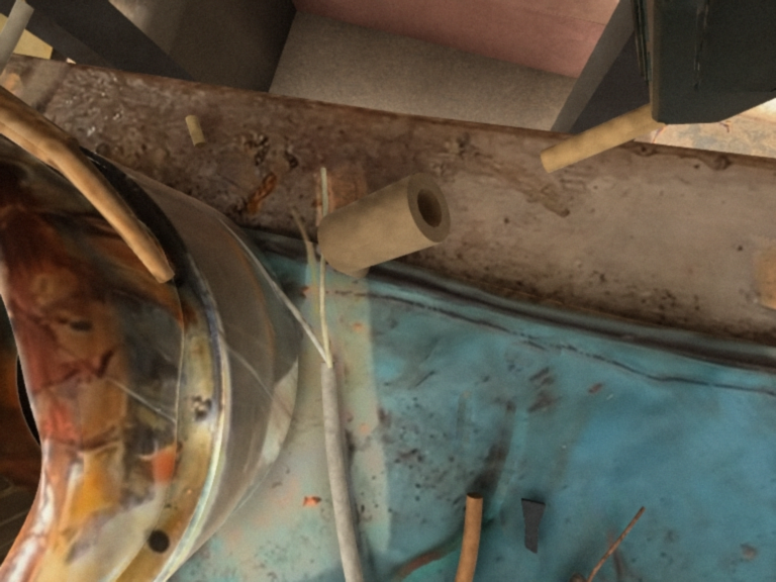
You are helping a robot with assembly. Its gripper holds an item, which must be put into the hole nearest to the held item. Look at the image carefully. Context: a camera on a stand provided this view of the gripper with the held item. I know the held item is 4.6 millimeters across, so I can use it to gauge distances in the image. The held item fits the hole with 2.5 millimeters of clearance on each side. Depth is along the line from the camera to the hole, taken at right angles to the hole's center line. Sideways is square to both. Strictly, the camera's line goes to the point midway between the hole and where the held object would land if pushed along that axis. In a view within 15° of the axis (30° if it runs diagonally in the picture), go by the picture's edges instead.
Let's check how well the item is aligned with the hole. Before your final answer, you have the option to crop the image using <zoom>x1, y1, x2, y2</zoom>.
<zoom>280, 30, 660, 410</zoom>
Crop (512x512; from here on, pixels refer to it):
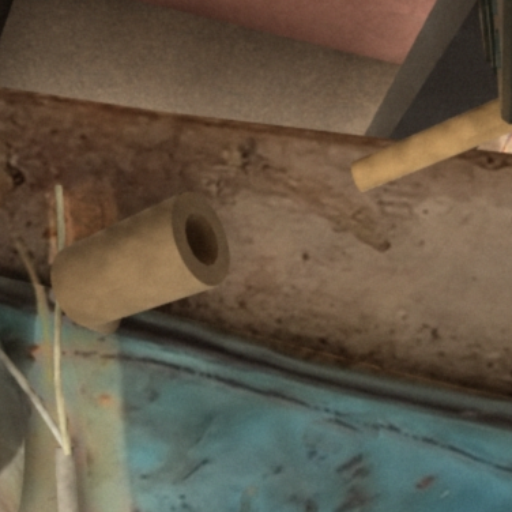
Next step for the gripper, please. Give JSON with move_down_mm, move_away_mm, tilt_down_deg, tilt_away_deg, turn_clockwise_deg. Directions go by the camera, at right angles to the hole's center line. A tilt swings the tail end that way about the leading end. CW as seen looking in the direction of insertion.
{"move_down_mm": 0.0, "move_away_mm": 0.0, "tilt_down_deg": 1, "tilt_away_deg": -1, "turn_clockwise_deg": 0}
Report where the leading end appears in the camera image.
(357, 176)
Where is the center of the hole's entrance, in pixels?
(202, 239)
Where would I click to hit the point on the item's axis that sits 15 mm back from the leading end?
(472, 128)
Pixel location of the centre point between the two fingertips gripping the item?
(480, 92)
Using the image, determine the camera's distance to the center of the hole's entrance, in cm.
10.4 cm
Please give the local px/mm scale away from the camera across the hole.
3.0
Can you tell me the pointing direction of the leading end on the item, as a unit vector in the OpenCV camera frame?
[-0.75, 0.23, 0.62]
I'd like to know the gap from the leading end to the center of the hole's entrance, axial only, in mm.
27.5 mm
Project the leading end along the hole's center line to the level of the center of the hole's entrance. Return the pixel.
(202, 238)
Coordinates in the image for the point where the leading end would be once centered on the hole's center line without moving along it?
(357, 177)
